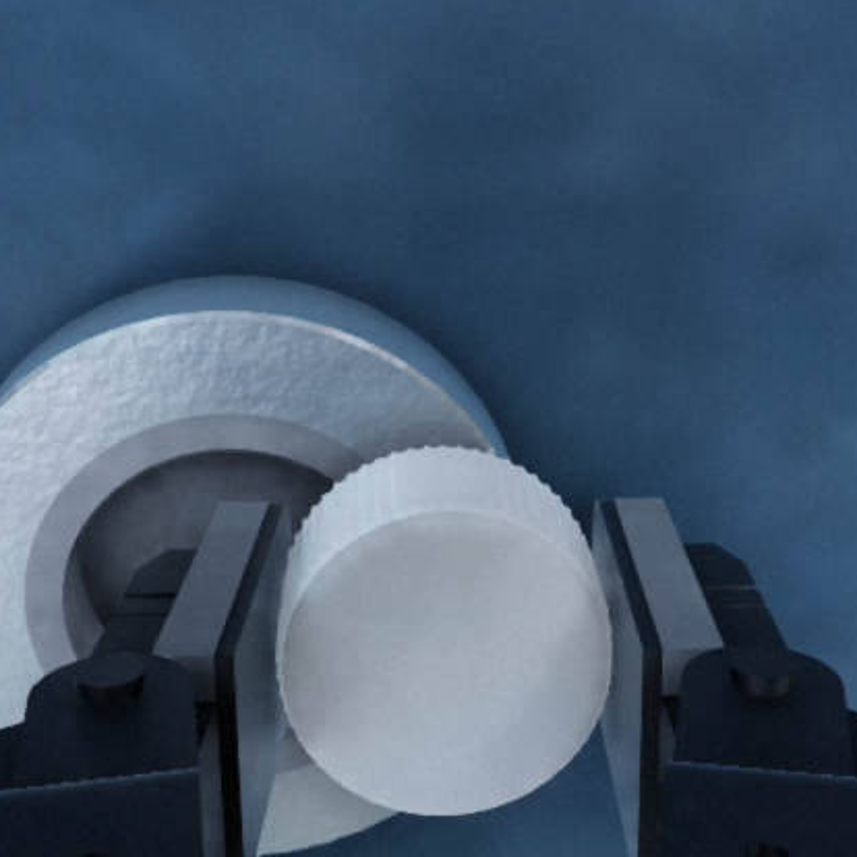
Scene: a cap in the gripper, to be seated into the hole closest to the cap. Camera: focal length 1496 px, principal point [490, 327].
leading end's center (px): [439, 594]
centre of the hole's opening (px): [232, 603]
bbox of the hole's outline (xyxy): [62, 449, 399, 747]
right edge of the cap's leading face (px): [594, 597]
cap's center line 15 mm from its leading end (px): [445, 656]
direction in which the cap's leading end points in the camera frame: [-0.07, -0.21, 0.97]
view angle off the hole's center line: 29°
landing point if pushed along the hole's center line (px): [435, 562]

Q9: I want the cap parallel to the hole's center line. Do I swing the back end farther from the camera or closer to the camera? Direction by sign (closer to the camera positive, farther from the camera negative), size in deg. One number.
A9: -6

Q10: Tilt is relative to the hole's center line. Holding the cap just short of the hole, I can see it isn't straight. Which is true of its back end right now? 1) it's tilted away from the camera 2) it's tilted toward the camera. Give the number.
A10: 2

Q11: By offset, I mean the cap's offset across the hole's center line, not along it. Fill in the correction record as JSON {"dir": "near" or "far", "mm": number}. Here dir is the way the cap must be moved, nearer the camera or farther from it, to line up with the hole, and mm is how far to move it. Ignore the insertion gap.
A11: {"dir": "far", "mm": 5.3}

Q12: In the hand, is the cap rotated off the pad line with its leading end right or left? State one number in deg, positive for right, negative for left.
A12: -3
